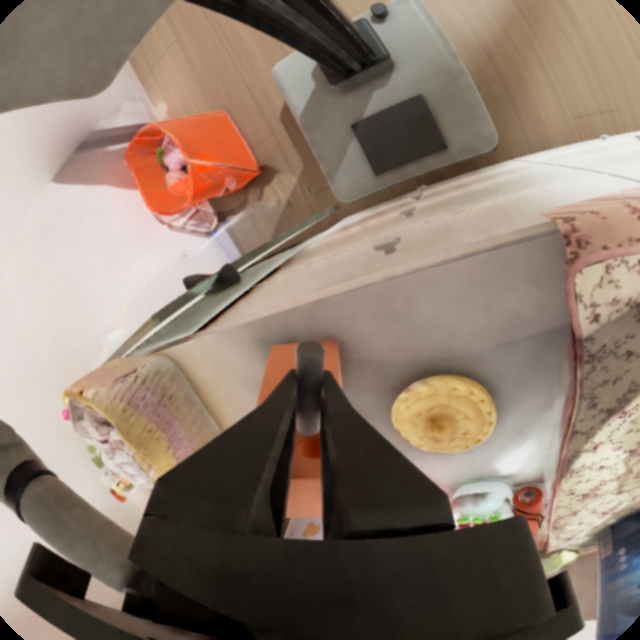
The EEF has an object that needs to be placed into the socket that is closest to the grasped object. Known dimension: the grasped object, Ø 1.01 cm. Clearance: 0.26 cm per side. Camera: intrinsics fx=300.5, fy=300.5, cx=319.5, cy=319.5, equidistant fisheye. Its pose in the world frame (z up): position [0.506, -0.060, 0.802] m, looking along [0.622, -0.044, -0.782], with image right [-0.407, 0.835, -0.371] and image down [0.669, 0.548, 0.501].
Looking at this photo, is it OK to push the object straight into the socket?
No. Swing the object's back end 9° left and 3° to the far side, pivoting on its leading end. Then slide it straight in.
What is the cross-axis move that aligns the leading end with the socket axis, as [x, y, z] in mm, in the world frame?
[-0.6, 1.0, -0.8]
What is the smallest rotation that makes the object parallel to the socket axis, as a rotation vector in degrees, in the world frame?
[-1, 2, 9]
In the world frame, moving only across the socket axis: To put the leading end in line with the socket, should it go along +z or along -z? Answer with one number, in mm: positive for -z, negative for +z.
0.8
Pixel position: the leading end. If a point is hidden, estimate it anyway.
(308, 429)
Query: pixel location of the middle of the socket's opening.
(315, 445)
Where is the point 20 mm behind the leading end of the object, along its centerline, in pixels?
(309, 397)
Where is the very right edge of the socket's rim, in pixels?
(331, 441)
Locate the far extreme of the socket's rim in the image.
(312, 433)
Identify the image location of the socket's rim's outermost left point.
(299, 448)
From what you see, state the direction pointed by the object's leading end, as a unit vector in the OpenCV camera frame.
[-0.04, 0.86, 0.52]
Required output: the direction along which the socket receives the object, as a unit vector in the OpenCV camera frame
[0.12, 0.86, 0.50]
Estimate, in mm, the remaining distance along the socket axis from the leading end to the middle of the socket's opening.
13.2 mm
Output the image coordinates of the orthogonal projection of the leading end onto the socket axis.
(311, 428)
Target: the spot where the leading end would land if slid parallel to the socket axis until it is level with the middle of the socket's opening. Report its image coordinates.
(312, 446)
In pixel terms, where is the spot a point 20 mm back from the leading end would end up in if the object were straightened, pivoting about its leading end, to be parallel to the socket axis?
(301, 397)
